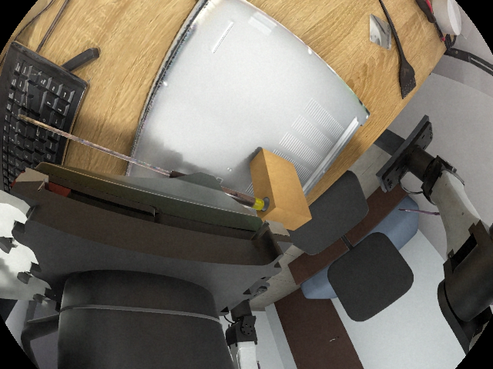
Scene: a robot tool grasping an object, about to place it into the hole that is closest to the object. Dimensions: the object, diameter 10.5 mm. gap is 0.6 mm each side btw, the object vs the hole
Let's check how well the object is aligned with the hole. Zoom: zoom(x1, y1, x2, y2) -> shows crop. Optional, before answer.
zoom(200, 160, 300, 260)
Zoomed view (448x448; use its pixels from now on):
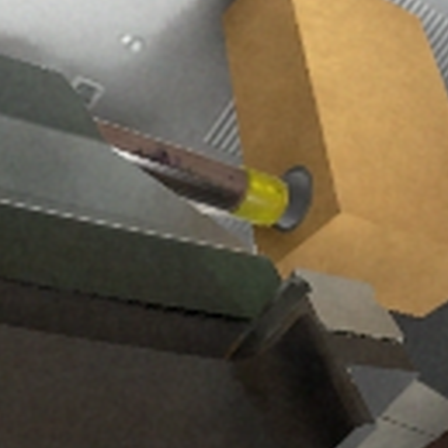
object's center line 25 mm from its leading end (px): (174, 170)
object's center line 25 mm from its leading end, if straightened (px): (172, 171)
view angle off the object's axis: 55 deg
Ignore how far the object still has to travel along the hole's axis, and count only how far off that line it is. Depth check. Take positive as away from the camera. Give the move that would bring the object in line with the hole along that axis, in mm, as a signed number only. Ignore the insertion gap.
-3.2
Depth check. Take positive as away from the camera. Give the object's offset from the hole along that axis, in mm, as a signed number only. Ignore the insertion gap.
+3.2
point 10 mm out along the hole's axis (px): (251, 186)
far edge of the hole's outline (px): (276, 194)
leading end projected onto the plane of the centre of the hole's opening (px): (280, 204)
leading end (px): (276, 203)
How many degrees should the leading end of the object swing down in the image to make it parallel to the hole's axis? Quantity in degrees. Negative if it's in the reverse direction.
-1
